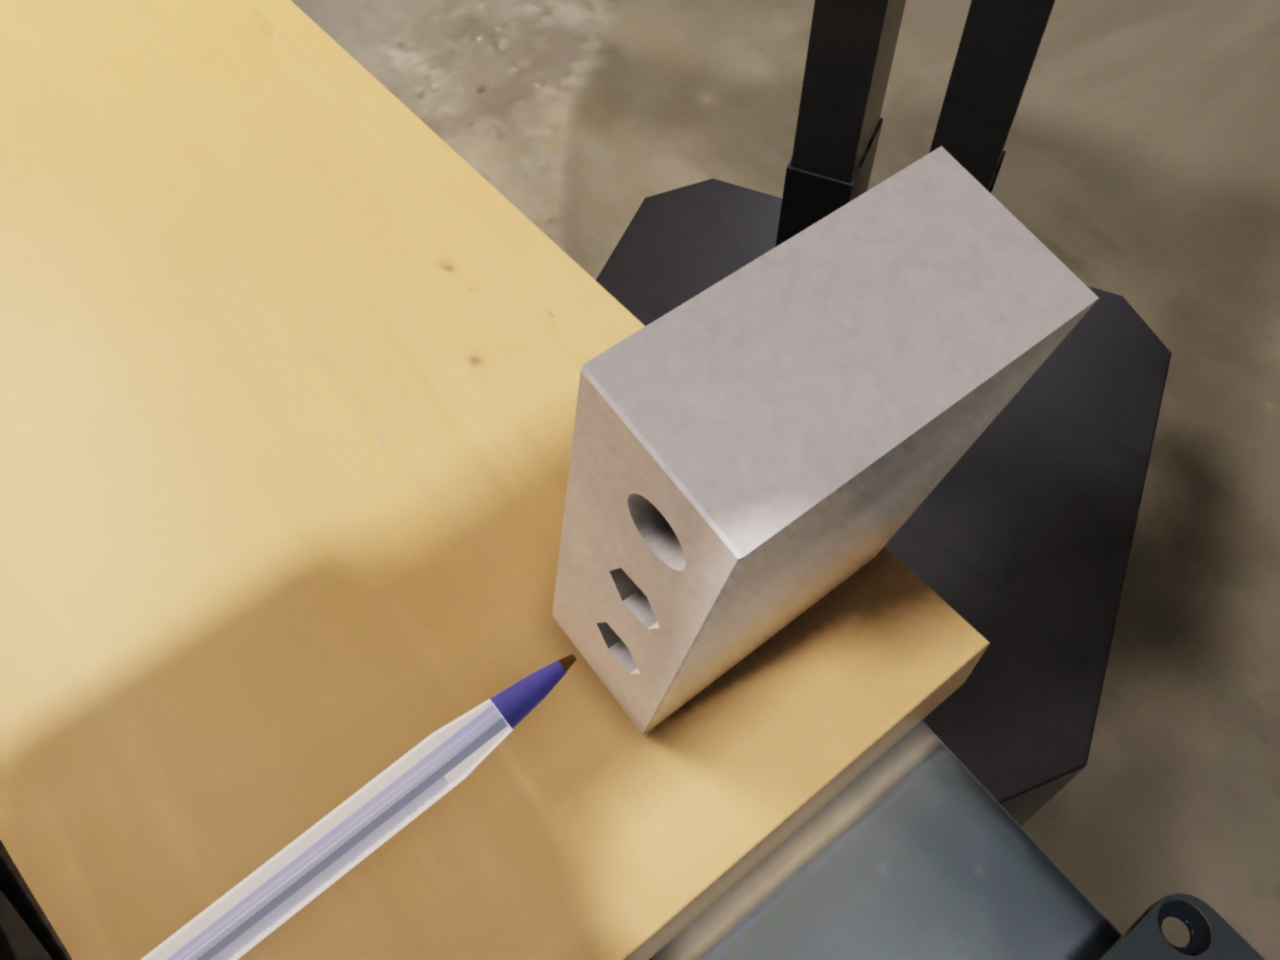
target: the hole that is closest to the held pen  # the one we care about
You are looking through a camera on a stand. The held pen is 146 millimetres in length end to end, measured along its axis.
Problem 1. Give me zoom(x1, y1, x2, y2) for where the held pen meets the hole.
zoom(360, 440, 770, 850)
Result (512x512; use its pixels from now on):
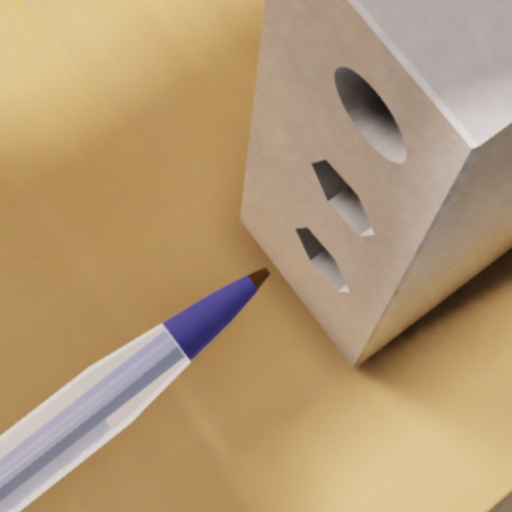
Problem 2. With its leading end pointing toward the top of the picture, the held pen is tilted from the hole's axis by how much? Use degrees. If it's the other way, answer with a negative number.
+2
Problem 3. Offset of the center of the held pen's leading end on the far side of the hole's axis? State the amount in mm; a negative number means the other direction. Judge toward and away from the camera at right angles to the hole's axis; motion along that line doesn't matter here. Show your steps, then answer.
Leading end at (268, 269), hole at (342, 198)
Gap along the axis ≈ 10.6 mm
Pushed straight in, it lands at (342, 216)
Its miss has a component of 10.5 px to the far side
Scale that way ≈ 2.34 px/mm
Offset = 10.5 / 2.34 = 4.5 mm
Answer: +4.5
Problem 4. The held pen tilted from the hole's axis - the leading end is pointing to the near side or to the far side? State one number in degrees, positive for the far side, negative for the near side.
-5
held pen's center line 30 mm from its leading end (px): (48, 442)
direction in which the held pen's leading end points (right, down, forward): [0.78, -0.58, 0.25]
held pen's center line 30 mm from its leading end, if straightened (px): (41, 433)
